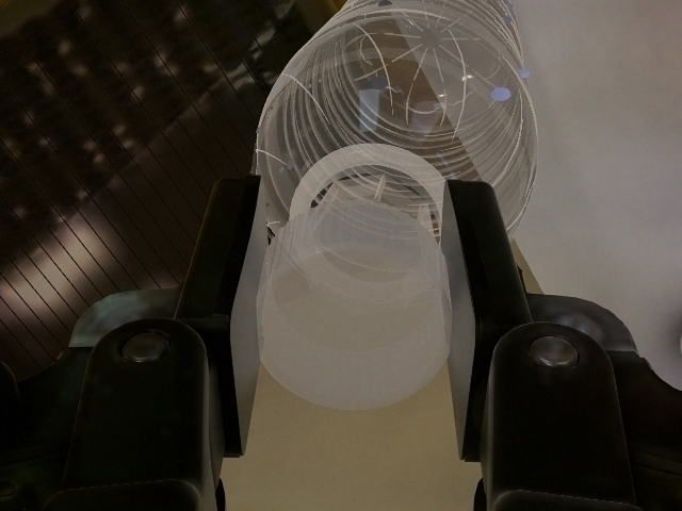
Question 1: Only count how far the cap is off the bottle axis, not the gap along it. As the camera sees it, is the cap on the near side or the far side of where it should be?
the near side
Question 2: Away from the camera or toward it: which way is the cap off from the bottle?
toward
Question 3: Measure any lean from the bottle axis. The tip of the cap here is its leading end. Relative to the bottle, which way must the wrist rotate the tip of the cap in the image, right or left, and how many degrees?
Right, 8 degrees
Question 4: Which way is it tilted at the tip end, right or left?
left
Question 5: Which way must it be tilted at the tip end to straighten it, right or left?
right
